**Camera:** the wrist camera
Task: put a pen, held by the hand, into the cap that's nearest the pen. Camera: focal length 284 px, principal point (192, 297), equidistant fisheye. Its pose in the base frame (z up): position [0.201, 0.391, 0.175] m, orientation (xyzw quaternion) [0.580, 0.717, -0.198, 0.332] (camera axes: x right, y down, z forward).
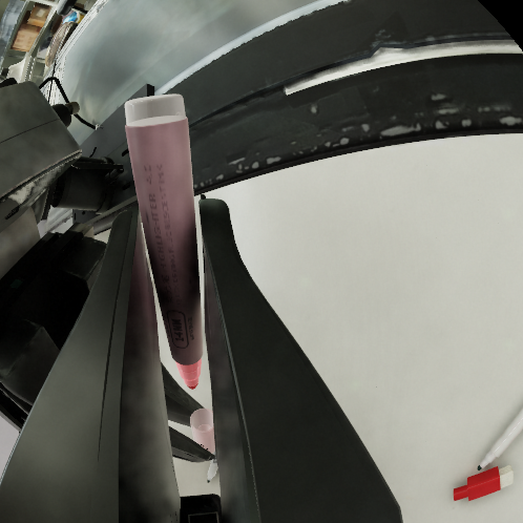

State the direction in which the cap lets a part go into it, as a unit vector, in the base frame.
[0.85, -0.23, -0.46]
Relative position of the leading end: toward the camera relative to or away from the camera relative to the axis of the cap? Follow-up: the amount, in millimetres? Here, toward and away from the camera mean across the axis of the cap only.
8.2 mm away
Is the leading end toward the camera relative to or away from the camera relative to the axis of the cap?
Away
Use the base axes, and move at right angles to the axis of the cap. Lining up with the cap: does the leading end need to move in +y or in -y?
+y
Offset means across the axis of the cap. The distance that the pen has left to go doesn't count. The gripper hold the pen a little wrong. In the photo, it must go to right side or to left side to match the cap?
Right side
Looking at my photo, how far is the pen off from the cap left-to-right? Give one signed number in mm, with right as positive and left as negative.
-2.9 mm
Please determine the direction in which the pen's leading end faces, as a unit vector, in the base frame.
[0.85, -0.24, -0.46]
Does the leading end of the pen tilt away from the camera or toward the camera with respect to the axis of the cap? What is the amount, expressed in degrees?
0 degrees
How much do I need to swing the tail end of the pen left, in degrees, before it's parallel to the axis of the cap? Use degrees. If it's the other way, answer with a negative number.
0
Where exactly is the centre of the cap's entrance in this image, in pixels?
(203, 420)
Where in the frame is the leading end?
(192, 387)
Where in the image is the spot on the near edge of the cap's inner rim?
(205, 430)
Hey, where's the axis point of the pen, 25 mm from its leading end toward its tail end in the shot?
(187, 354)
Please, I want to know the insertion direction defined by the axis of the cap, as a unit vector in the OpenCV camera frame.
[0.07, 0.72, 0.69]
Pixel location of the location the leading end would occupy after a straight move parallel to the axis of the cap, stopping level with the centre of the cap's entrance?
(195, 405)
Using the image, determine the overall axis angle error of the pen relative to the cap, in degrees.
0
